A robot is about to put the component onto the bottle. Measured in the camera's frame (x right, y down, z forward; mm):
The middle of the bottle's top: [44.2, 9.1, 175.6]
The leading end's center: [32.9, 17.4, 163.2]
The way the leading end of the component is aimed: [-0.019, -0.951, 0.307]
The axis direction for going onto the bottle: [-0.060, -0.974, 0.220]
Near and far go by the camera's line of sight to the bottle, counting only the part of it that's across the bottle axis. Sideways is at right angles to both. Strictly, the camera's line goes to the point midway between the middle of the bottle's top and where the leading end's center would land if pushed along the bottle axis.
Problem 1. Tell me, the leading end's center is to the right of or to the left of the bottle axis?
Left
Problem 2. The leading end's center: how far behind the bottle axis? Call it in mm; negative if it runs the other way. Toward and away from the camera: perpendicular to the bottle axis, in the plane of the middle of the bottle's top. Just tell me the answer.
-12.8
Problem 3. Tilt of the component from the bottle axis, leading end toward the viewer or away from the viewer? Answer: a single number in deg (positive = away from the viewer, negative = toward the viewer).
5.6
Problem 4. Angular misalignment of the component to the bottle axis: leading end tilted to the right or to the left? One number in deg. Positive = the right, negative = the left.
1.1
